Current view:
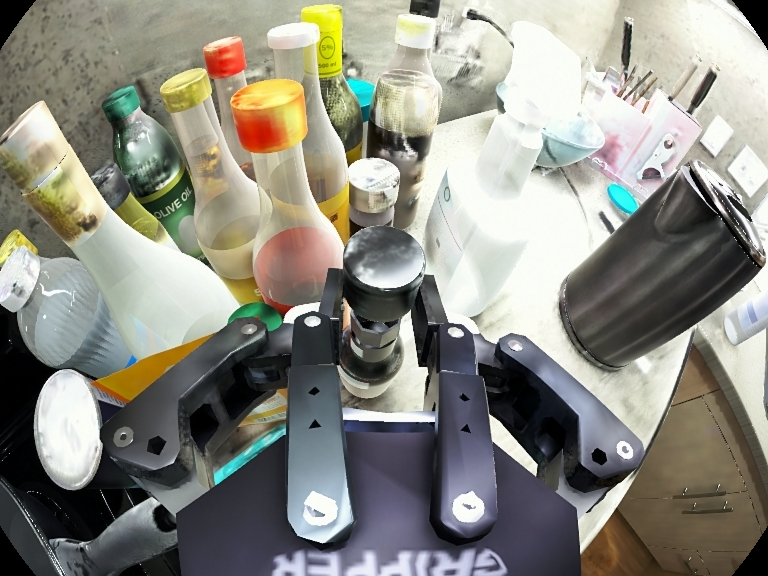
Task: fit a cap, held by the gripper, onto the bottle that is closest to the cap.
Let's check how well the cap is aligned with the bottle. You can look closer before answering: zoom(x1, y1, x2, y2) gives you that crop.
zoom(320, 230, 450, 360)
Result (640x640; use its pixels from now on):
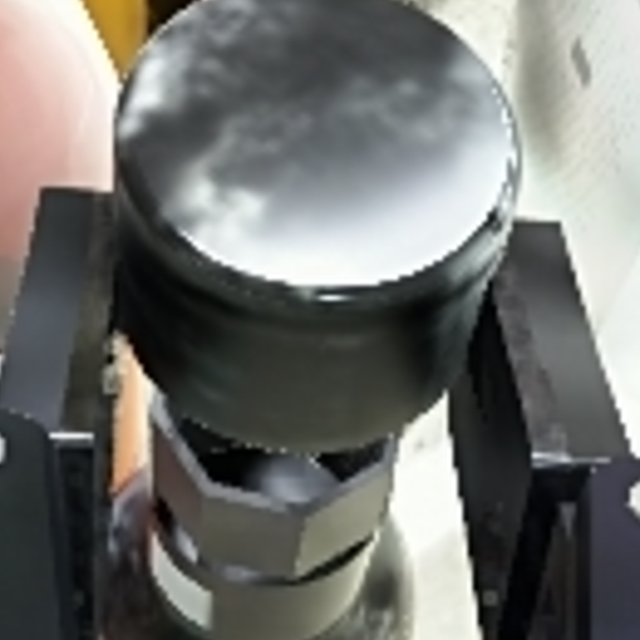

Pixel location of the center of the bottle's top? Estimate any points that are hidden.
[283, 392]

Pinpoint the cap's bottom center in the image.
[296, 289]

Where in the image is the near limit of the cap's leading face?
[274, 455]

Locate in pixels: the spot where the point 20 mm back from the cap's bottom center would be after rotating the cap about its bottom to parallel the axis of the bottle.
[313, 169]

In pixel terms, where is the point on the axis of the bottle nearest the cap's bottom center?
[299, 280]

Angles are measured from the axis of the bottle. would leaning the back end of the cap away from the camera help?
no

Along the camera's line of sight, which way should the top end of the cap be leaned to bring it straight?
Toward the camera

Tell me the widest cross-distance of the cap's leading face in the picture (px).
364 px

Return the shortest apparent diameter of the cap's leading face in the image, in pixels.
308 px

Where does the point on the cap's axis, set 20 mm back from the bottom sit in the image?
[314, 158]

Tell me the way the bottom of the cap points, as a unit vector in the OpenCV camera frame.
[-0.08, 0.53, 0.84]

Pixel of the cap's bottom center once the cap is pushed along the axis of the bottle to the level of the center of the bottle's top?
[281, 401]

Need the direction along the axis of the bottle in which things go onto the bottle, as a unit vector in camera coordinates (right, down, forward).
[-0.08, 0.48, 0.87]
